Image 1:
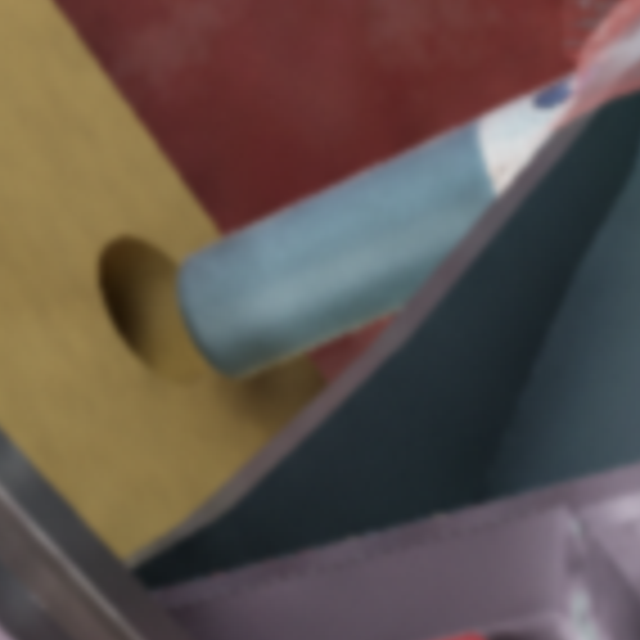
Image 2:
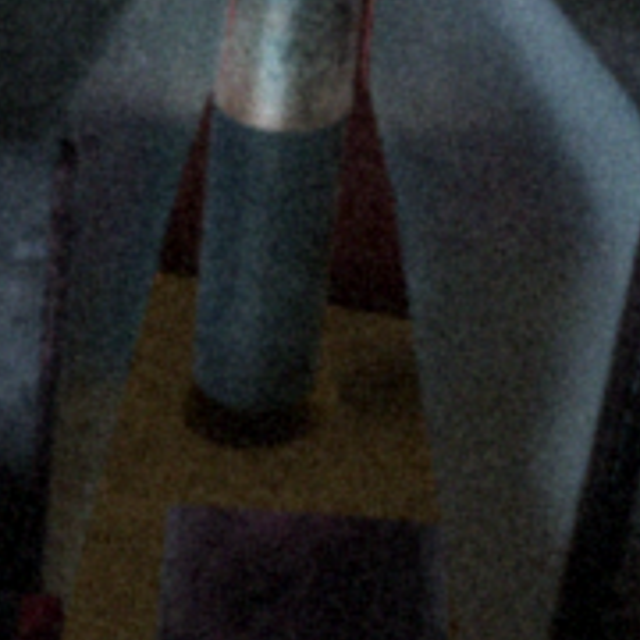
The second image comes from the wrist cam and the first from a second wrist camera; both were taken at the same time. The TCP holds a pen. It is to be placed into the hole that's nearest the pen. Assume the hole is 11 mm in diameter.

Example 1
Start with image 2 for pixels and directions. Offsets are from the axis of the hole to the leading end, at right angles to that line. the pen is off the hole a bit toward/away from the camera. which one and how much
toward, 4.0 mm
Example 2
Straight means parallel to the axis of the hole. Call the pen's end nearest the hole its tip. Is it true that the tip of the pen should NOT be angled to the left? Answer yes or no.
yes
